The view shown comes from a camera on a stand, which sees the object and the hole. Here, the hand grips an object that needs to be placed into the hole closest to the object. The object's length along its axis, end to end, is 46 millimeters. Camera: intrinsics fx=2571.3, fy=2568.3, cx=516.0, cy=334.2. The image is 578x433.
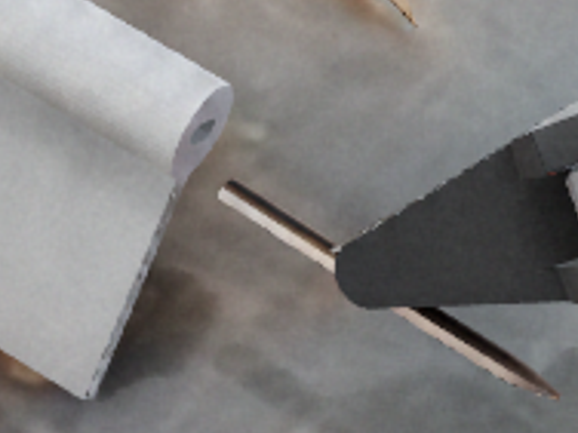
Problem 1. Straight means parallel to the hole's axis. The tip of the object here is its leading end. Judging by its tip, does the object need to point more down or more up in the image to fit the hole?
down

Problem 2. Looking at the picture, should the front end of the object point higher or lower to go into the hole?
lower

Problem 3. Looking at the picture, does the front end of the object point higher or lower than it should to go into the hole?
higher

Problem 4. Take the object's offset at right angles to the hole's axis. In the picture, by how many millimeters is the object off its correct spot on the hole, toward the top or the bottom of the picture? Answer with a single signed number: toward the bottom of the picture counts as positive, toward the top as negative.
+4 mm

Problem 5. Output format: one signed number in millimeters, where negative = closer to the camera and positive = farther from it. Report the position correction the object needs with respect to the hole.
-5

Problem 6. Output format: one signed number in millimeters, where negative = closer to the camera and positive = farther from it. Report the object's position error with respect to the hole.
5
